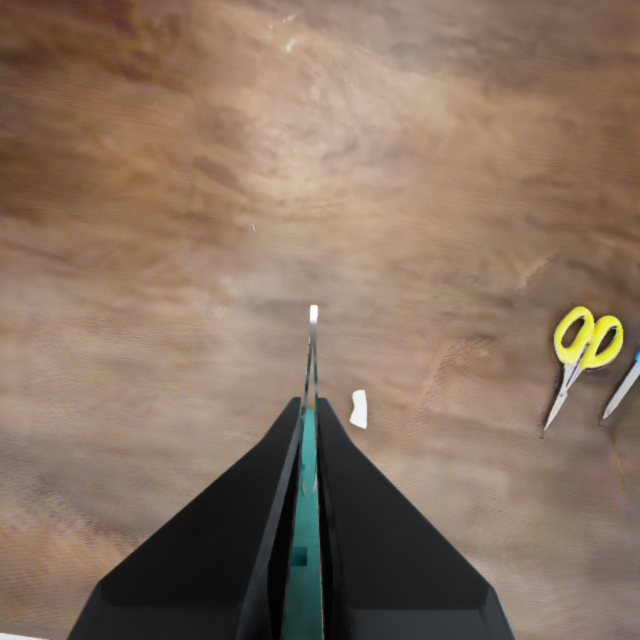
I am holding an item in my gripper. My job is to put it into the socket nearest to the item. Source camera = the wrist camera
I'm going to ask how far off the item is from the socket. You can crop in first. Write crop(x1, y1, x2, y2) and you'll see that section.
crop(220, 370, 430, 580)
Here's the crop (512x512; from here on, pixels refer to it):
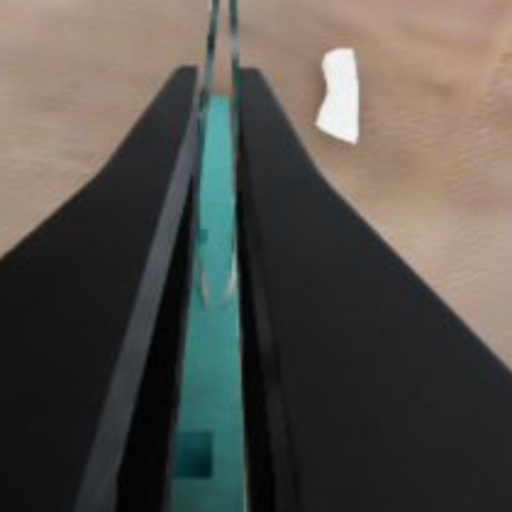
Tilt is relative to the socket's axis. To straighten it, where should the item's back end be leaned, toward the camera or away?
It should be leaned away from the camera.
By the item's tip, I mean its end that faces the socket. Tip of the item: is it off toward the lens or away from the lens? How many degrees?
Away from the lens, 11°
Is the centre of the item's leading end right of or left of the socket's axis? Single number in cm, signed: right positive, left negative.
0.41
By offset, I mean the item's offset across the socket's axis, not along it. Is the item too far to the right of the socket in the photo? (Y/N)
Y
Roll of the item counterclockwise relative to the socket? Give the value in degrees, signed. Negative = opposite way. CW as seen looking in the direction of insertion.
0
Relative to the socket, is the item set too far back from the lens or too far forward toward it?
Too far back from the lens, 1.8 mm.
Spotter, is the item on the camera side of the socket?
No
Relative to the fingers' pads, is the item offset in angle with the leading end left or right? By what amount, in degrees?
Left, 1°
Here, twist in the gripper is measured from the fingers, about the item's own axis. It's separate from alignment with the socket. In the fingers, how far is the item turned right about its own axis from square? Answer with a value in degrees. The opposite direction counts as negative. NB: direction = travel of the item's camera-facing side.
1
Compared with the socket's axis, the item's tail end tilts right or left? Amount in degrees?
Left, 1°
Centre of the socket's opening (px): (183, 453)
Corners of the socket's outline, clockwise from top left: (155, 430), (213, 430), (213, 478), (151, 478)
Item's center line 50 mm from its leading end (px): (221, 54)
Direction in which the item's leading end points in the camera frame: [-0.04, 0.91, 0.41]
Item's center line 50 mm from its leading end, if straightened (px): (226, 19)
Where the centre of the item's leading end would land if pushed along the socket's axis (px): (207, 444)
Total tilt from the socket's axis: 11°
